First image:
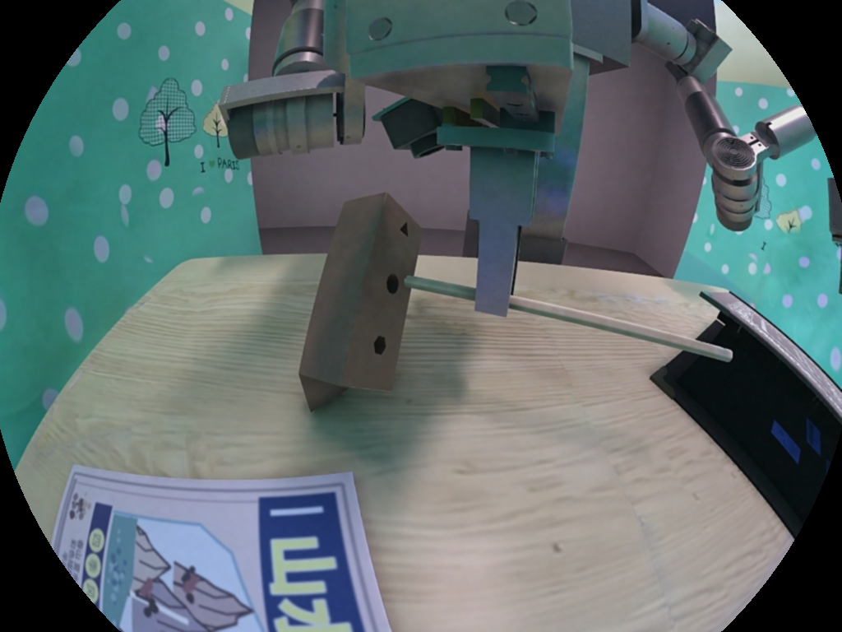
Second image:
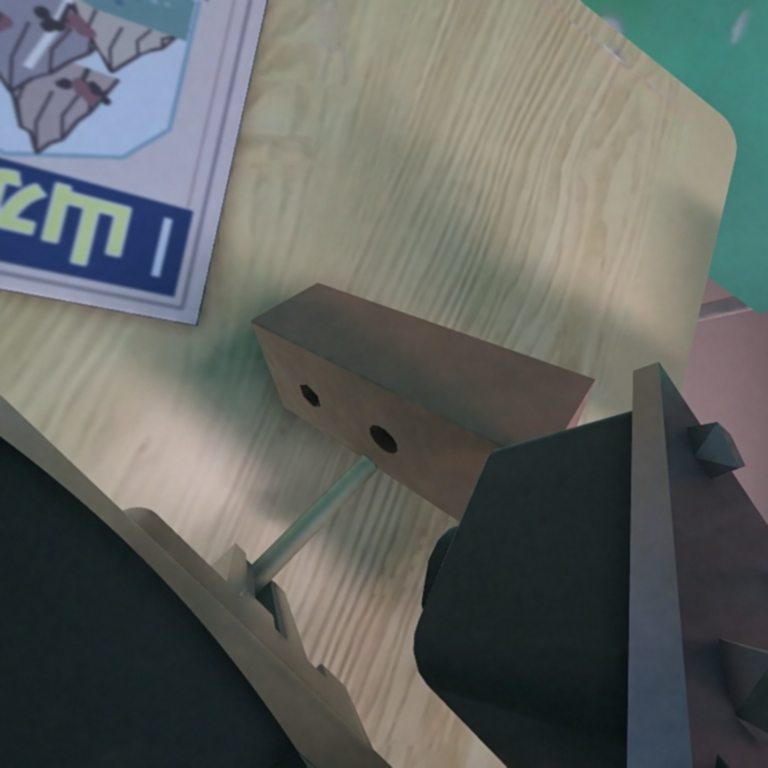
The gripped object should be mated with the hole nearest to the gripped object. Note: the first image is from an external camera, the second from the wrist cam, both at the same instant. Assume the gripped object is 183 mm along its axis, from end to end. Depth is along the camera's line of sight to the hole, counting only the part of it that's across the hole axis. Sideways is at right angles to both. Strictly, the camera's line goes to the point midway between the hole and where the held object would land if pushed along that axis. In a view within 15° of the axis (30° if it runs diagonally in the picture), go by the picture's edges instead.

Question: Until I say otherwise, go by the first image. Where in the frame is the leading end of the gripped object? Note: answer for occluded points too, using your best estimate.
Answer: (406, 280)
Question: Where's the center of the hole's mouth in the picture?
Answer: (392, 283)
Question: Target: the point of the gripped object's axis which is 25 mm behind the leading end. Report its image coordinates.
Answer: (451, 289)
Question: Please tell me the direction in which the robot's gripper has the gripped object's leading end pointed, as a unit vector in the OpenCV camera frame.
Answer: [-0.91, -0.21, 0.34]
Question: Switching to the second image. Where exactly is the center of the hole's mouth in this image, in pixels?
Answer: (383, 439)
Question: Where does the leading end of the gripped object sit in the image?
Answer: (371, 460)
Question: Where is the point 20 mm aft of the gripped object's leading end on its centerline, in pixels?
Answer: (319, 512)
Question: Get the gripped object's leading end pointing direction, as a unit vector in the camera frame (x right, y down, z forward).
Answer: [0.69, -0.64, 0.33]
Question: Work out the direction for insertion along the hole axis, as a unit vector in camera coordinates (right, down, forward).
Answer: [0.64, -0.56, 0.53]
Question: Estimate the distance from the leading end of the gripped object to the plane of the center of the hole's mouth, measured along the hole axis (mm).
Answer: 7.8
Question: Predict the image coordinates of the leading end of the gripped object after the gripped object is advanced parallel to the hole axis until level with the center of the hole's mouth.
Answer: (388, 443)
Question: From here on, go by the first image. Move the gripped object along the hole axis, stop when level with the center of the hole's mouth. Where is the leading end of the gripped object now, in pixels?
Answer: (394, 281)
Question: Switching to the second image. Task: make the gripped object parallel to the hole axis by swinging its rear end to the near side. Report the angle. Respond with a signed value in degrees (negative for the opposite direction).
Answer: 13
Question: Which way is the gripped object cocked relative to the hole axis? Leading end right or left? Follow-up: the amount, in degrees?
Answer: 0°
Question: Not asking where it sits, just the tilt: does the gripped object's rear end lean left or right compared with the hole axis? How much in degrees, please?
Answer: 0°
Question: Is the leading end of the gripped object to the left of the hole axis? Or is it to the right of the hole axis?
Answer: right
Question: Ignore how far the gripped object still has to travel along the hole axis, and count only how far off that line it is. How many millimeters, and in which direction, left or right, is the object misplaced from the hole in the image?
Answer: 1.9 mm, right
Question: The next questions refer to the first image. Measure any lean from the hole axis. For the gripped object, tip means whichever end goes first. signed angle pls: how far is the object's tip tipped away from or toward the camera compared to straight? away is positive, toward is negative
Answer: -8°
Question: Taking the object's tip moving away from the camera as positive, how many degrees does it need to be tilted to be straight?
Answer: 8°
